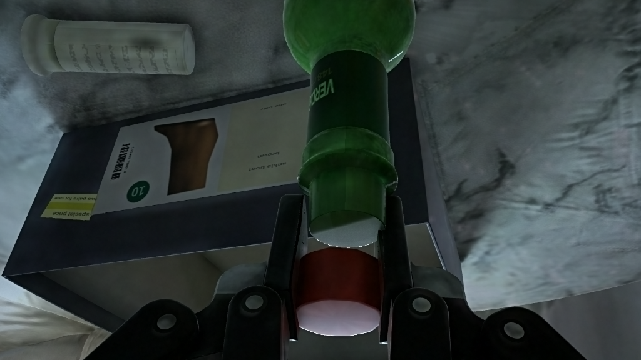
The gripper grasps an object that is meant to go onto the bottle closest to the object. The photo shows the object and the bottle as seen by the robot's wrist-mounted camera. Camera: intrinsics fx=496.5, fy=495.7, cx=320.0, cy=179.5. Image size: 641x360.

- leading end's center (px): (339, 269)
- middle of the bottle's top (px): (347, 230)
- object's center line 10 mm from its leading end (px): (338, 303)
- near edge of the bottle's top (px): (347, 210)
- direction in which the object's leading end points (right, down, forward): [0.04, -0.77, 0.64]
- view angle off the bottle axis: 61 deg
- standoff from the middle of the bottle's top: 7 mm
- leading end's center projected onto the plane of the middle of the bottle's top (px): (339, 247)
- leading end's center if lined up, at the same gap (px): (346, 252)
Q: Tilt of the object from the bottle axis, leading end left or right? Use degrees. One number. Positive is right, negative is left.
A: 0
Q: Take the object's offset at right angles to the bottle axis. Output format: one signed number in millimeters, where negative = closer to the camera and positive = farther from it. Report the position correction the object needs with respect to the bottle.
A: -10
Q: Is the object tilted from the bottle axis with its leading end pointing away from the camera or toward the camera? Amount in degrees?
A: away, 5 deg
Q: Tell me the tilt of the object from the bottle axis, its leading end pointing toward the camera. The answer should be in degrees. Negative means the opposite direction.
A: -5
